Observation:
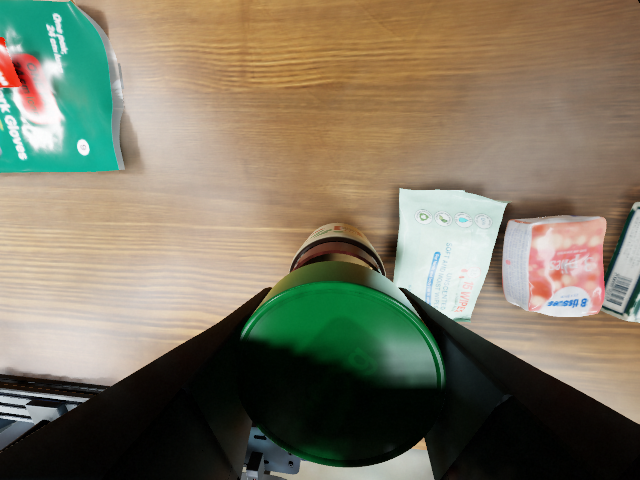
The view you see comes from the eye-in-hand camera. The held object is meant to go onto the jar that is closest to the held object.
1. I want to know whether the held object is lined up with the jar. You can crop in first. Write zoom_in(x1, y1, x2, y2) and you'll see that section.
zoom_in(180, 190, 460, 470)
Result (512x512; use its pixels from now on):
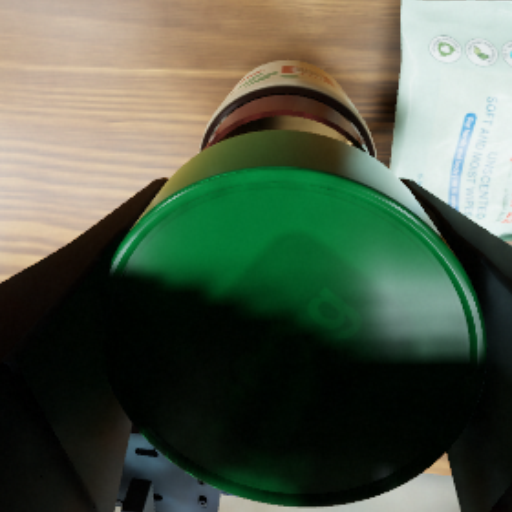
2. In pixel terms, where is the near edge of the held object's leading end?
(289, 129)
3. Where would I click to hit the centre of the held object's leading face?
(283, 272)
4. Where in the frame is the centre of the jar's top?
(283, 201)
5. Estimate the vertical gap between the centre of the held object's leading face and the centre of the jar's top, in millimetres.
29
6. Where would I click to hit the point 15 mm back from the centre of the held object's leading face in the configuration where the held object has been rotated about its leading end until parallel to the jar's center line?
(281, 331)
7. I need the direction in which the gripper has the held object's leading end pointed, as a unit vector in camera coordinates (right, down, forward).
[0.10, -0.16, 0.98]
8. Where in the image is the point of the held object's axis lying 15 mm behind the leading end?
(282, 326)
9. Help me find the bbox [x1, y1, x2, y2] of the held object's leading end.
[141, 129, 436, 396]
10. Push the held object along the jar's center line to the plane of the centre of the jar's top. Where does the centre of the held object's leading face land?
(286, 201)
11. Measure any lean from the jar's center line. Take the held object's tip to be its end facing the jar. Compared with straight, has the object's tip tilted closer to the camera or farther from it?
Farther from the camera.
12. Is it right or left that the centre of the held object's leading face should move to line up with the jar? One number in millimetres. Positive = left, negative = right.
1
